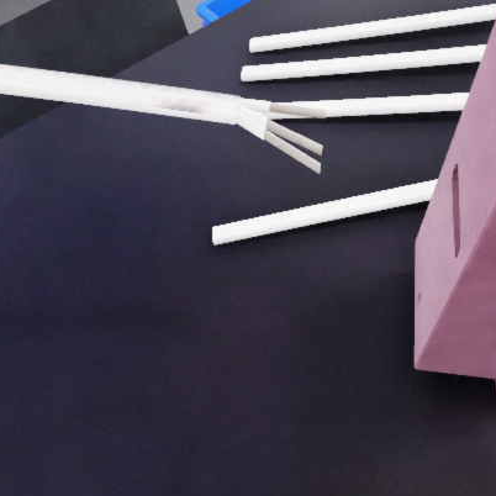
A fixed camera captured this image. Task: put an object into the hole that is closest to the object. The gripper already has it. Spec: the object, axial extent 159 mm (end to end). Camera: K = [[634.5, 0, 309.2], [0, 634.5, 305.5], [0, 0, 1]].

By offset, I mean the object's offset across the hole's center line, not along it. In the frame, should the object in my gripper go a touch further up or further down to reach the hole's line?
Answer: down

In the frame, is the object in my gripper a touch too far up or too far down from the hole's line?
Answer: up
